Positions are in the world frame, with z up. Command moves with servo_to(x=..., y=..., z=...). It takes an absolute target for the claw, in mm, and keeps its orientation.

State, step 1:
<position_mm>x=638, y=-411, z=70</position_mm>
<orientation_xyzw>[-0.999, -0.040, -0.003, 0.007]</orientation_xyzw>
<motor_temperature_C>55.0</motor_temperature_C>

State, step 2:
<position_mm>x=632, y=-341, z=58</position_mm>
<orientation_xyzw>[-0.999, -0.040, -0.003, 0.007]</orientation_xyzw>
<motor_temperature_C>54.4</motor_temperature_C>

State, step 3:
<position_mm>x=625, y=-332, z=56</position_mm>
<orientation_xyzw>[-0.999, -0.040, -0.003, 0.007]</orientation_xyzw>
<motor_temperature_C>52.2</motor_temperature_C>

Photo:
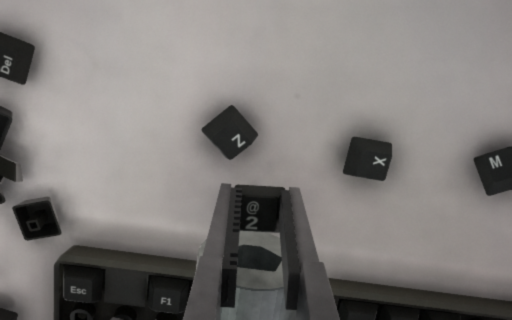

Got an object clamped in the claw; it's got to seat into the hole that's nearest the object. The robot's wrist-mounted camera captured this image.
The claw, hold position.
servo_to(x=625, y=-332, z=56)
